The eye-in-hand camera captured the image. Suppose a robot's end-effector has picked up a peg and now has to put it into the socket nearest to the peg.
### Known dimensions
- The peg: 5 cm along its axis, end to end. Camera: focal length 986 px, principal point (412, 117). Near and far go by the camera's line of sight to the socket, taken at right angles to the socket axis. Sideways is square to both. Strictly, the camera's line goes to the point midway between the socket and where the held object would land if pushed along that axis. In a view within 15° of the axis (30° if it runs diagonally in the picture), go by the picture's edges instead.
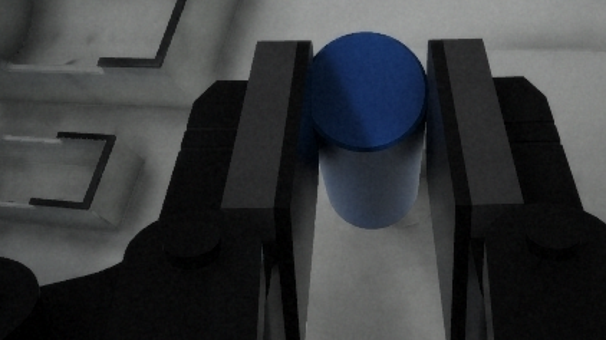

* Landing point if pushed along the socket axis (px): (407, 226)
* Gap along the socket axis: 19.1 mm
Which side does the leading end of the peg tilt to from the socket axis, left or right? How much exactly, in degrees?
9° left
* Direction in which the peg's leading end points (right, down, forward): [-0.03, 0.30, 0.95]
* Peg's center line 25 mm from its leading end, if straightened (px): (315, 116)
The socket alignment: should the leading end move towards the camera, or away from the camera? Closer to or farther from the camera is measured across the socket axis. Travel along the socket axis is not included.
Away
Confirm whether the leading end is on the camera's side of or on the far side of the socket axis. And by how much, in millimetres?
7.6 mm to the camera's side
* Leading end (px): (372, 184)
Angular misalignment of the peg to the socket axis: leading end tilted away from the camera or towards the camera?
Away
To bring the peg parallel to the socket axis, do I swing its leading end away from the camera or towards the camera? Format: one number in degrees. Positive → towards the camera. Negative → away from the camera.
22
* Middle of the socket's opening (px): (404, 185)
